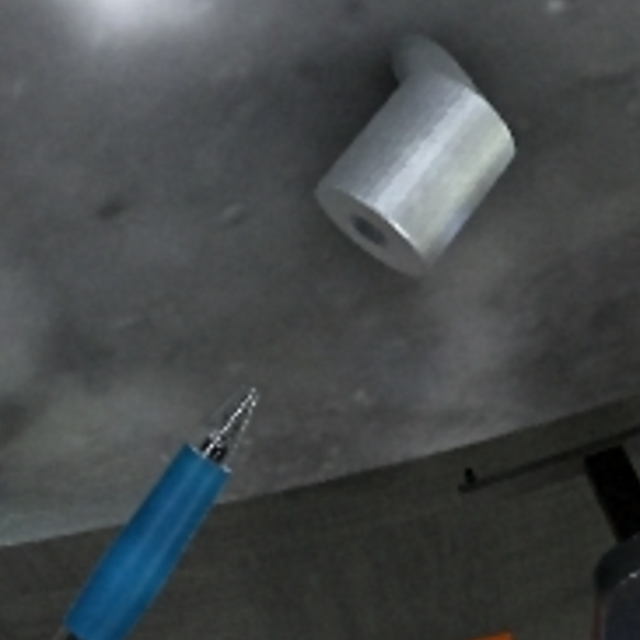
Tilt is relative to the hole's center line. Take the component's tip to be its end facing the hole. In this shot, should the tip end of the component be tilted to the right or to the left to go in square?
It should be tilted to the right.

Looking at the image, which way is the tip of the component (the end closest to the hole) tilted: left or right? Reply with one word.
left

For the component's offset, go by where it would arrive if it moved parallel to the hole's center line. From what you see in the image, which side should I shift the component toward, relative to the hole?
The left

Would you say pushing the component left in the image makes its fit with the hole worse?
No
